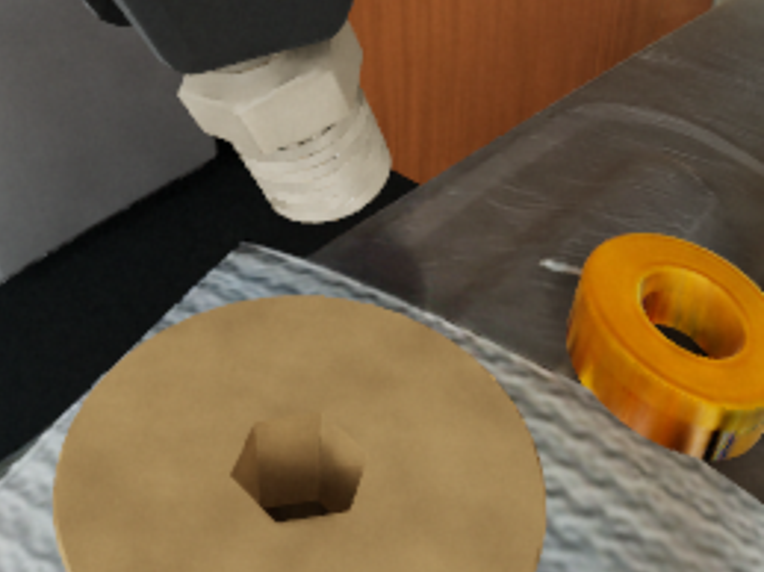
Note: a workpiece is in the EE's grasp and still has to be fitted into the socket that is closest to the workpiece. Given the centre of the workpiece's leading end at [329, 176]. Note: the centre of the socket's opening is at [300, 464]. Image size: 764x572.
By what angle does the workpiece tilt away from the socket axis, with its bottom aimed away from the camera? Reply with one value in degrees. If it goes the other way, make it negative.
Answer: 11
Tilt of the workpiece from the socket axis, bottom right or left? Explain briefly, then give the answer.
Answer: Bottom at [329, 176]
10 mm back along its center line: [290, 103]
If it were straight, that would be at [324, 87]
The difference has a component of 35.3 px left
At about 10.88 px/mm, that's 35.3 / 10.88 = 3.2 mm
Its back end leans asin(3.2 / 10) = 19° that way, so its bottom points right
So: right
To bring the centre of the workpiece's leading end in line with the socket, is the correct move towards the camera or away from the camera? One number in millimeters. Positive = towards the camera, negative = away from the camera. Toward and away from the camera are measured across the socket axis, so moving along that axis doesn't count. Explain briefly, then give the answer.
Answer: Bottom at [329, 176], socket at [300, 464]
Gap along the axis ≈ 33.9 mm
Pushed straight in, it lands at [329, 398]
Its miss has a component of 67.1 px away from the camera
Scale that way ≈ 6.23 px/mm
Offset = 67.1 / 6.23 = 10.8 mm
So: 10.8
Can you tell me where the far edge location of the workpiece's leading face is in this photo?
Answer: [321, 133]
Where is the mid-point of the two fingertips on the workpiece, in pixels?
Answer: [214, 29]
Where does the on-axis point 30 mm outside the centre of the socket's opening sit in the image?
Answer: [297, 273]
